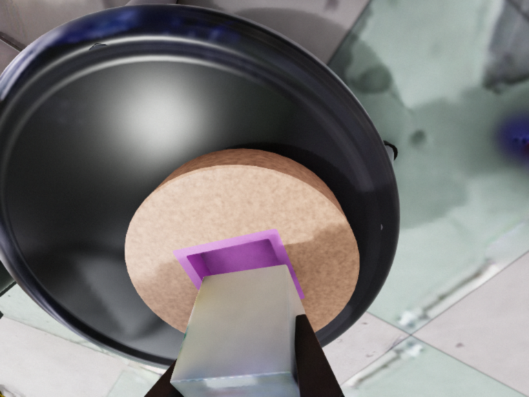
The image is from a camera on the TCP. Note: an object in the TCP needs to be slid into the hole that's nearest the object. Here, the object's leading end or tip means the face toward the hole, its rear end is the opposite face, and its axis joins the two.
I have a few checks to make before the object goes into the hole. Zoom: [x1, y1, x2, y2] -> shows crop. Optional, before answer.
[140, 127, 410, 397]
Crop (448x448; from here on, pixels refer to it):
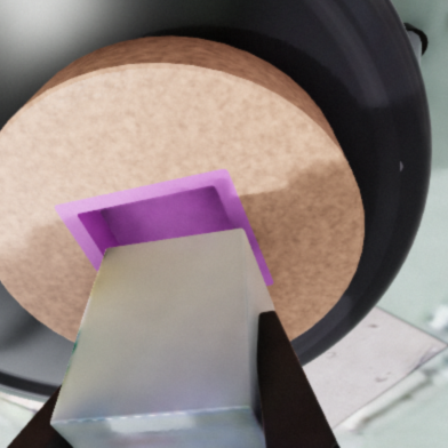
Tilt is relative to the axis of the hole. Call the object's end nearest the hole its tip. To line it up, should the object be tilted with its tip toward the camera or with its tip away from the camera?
Tilt it 4° with its tip away from the camera.
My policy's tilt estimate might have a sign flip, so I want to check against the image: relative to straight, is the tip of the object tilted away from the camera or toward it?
The tip is tilted toward the camera.
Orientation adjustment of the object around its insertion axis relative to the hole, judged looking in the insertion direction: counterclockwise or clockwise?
counterclockwise
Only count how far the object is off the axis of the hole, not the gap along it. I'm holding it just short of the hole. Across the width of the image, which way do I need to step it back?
To the left.
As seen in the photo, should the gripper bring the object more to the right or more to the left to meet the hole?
It should bring it more to the left.
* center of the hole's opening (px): [168, 246]
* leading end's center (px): [193, 278]
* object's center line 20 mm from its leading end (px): [186, 348]
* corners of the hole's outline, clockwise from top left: [77, 214], [216, 179], [253, 277], [128, 303]
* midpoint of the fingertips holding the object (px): [196, 332]
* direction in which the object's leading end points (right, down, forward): [0.05, -0.50, 0.87]
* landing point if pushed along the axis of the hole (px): [195, 248]
